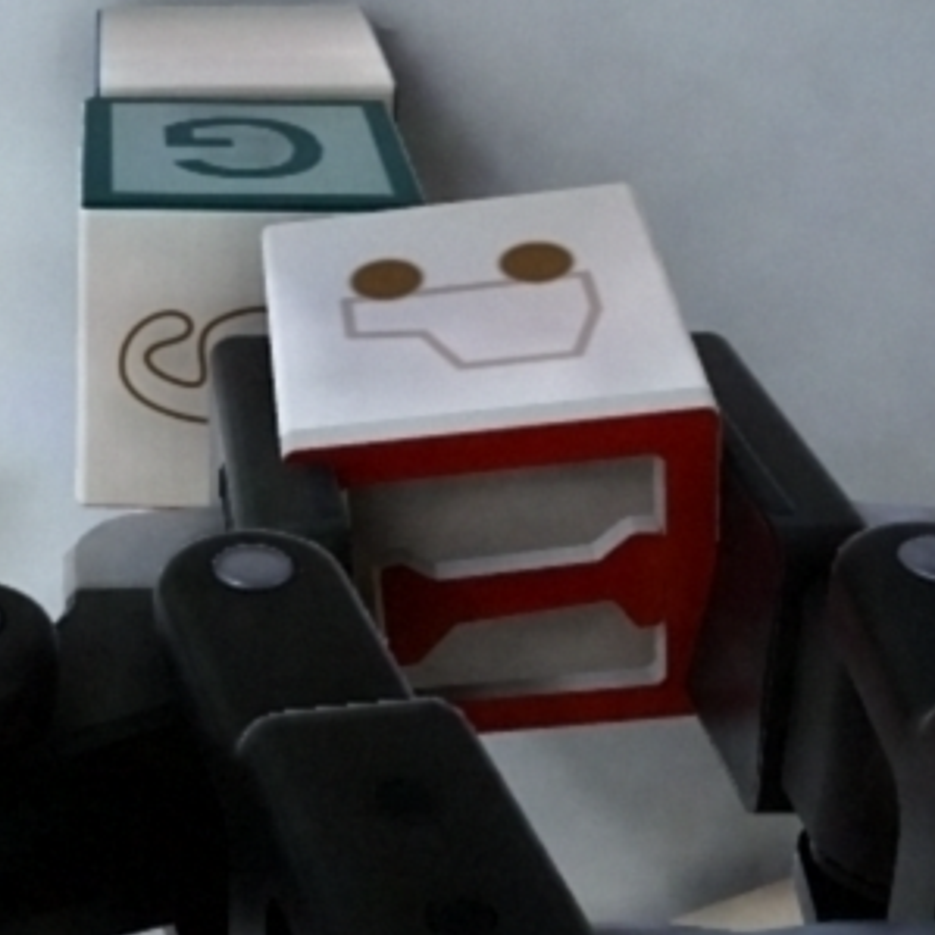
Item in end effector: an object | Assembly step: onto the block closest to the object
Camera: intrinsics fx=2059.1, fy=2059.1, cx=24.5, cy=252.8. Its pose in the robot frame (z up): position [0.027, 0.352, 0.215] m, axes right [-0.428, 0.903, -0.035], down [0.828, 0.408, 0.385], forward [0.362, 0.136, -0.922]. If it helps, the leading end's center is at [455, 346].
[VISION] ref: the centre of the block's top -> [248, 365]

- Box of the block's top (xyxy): [74, 202, 434, 518]
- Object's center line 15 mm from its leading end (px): [479, 458]
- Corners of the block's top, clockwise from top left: [77, 202], [434, 206], [409, 518], [74, 512]
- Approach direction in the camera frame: [0.03, -0.39, 0.92]
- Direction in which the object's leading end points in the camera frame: [0.05, -0.55, 0.83]
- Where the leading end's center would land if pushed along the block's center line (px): [448, 328]
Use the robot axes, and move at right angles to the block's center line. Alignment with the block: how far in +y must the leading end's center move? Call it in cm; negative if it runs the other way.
-1.4
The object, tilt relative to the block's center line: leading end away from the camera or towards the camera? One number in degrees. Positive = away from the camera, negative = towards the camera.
-10
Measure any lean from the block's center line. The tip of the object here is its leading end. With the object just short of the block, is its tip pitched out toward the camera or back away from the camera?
Out toward the camera
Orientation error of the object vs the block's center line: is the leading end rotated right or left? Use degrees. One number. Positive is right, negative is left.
4
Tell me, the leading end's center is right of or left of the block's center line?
Right
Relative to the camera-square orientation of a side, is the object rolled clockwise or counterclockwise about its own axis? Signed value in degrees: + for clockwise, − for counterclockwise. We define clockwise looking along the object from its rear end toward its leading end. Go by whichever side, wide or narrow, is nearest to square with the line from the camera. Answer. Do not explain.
6
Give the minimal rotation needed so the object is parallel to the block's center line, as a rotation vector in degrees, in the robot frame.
[4, -10, 0]
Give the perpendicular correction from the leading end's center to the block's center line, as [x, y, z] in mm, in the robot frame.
[10.8, -13.9, 0.0]
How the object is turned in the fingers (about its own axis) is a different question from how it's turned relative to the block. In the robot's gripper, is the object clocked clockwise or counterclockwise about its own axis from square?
Counterclockwise
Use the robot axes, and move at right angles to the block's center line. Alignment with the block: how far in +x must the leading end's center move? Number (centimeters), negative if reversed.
1.1
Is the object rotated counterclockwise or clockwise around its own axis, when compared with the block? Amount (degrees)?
9° counterclockwise
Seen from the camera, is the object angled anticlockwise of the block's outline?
Yes
